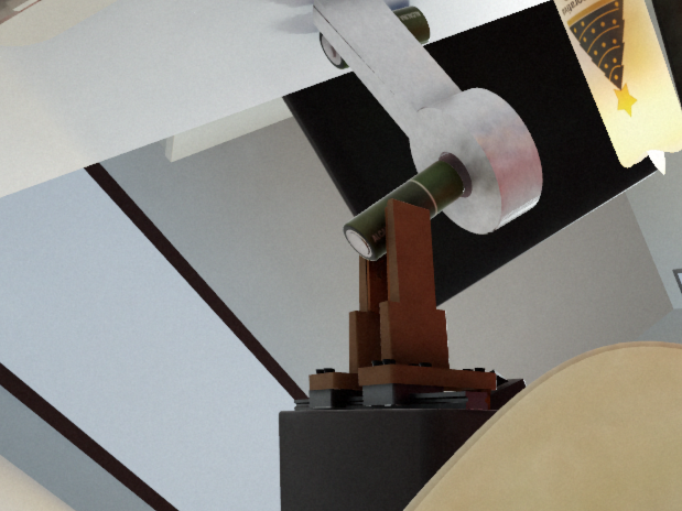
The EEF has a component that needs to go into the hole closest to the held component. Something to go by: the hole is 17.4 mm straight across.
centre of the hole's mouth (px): (455, 175)
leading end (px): (452, 176)
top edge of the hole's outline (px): (442, 152)
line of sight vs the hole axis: 54°
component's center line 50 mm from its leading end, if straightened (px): (347, 228)
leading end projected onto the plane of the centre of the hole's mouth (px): (458, 173)
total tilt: 6°
